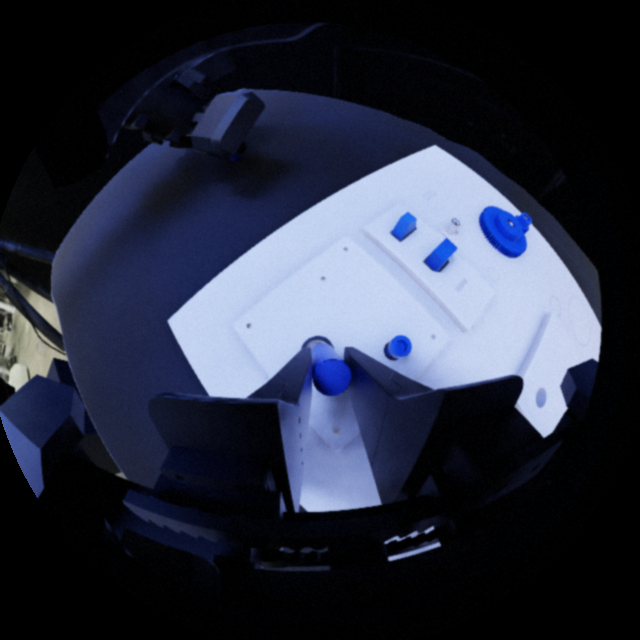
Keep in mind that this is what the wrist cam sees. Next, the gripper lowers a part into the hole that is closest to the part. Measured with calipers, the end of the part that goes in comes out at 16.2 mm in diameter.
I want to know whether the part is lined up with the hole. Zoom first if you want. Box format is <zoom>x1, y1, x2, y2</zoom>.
<zoom>280, 300, 380, 400</zoom>
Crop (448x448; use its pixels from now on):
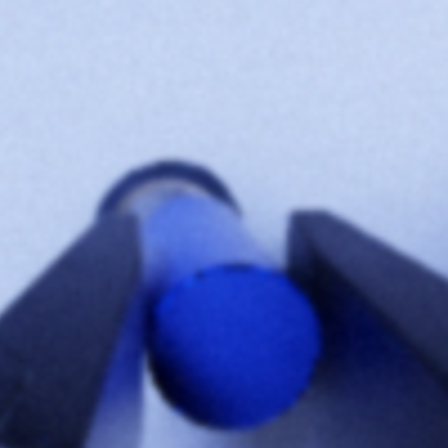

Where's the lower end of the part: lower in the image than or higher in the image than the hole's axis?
lower

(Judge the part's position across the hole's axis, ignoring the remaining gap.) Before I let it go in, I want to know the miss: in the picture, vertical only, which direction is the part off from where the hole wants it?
Down

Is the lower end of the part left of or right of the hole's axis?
right

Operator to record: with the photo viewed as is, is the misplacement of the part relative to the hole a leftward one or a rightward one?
Rightward

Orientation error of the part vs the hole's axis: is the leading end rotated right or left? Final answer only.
left

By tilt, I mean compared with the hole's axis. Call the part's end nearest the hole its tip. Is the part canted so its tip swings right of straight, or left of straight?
Left

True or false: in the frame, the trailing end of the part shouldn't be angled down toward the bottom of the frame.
True

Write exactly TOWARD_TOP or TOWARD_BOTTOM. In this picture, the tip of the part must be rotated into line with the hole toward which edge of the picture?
TOWARD_BOTTOM
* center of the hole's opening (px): (167, 237)
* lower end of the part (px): (192, 251)
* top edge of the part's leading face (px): (194, 193)
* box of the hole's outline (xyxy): [108, 178, 227, 295]
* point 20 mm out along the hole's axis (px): (159, 214)
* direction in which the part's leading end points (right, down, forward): [-0.06, -0.02, 1.00]

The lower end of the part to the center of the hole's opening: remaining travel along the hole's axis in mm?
Hard to tell when looking along the axis: about 0 to 16 mm. A side view would settle it.
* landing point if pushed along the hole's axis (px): (193, 254)
